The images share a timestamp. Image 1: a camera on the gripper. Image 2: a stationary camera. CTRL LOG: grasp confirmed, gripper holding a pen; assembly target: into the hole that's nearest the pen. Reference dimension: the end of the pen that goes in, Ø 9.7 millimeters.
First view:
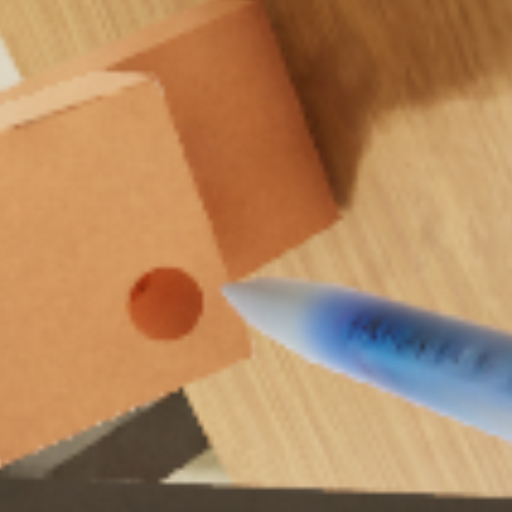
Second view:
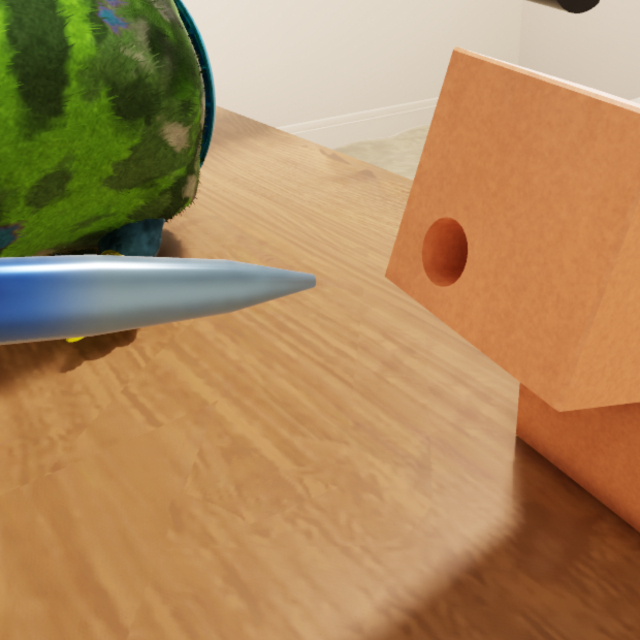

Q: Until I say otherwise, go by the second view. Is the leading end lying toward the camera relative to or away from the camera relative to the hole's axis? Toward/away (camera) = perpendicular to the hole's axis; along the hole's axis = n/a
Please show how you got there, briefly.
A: The second view: leading end at (312, 280), hole at (444, 251)
The first view: leading end at (228, 289), hole at (166, 304)
Let g be the gap along the axis, d the offset away from the second view's camera, and s the offset downward in the second view
s ≈ 5.7 mm
In the second view it looks 18.7 mm out along the axis: 0.76 g + 0.65 d - 0.02 s = 18.7
In the first view it looks 5.7 mm out along the axis: 0.32 g + 0.93 d + 0.19 s = 5.7
Solving: g = 29.1 mm, d = -5.0 mm
Answer: Toward
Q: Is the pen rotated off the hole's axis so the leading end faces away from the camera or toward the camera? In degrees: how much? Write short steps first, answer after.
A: Leading end at (312, 280)
30 mm back along its center line: (91, 295)
If it were straight, that would be at (95, 273)
The difference has a component of 2.9 px away from the camera
At about 2.62 px/mm, that's 2.9 / 2.62 = 1.1 mm
Its tail end leans asin(1.1 / 30) = 2° that way, so its leading end points toward the camera
Answer: Toward, 2 degrees
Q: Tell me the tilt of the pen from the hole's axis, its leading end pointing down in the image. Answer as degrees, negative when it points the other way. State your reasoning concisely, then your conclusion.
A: Leading end at (312, 280)
30 mm back along its center line: (91, 295)
If it were straight, that would be at (95, 273)
The difference has a component of 22.8 px down in the image
At about 8.37 px/mm, that's 22.8 / 8.37 = 2.7 mm
Its tail end leans asin(2.7 / 30) = 5° that way, so its leading end points up in the image
Answer: -5
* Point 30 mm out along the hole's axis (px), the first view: (223, 344)
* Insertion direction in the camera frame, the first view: [-0.43, -0.24, 0.87]
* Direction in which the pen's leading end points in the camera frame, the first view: [-0.51, -0.20, 0.83]
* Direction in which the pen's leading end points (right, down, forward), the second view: [0.78, -0.02, 0.63]
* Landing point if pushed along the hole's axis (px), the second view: (461, 286)
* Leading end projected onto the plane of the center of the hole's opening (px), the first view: (171, 258)
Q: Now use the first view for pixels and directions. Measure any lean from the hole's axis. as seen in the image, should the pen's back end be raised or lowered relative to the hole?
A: it should be lowered.
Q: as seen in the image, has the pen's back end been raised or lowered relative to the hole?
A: it's been raised.
